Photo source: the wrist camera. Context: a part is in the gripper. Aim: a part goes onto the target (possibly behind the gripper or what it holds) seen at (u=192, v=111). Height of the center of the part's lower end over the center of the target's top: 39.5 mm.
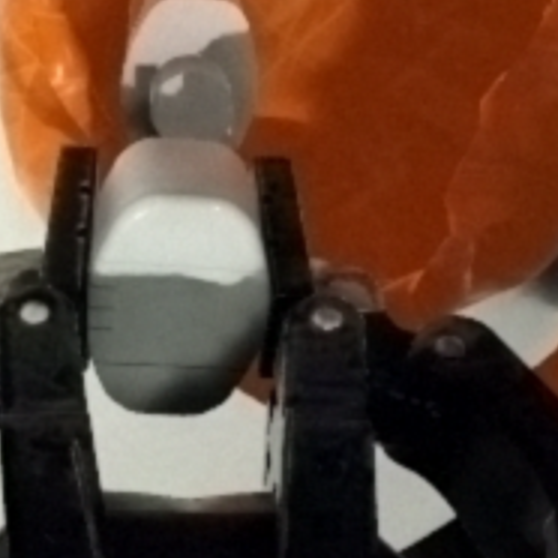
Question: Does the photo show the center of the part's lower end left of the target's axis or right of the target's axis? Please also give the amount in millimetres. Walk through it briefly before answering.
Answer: Leading end at (172, 248), target at (192, 111)
Gap along the axis ≈ 39.5 mm
Pushed straight on, it lands at (167, 154)
Its miss has a component of 28.2 px left
Scale that way ≈ 4.59 px/mm
Offset = 28.2 / 4.59 = 6.1 mm
=> left, 6.1 mm

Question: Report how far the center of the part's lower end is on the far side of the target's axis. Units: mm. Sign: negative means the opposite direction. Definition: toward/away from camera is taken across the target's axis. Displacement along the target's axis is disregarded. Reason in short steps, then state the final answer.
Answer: Leading end at (172, 248), target at (192, 111)
Gap along the axis ≈ 39.5 mm
Pushed straight on, it lands at (167, 154)
Its miss has a component of 41.3 px away from the camera
Scale that way ≈ 4.17 px/mm
Offset = 41.3 / 4.17 = 9.9 mm
=> 9.9
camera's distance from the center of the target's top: 19.5 cm
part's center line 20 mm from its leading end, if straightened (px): (176, 312)
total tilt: 2°
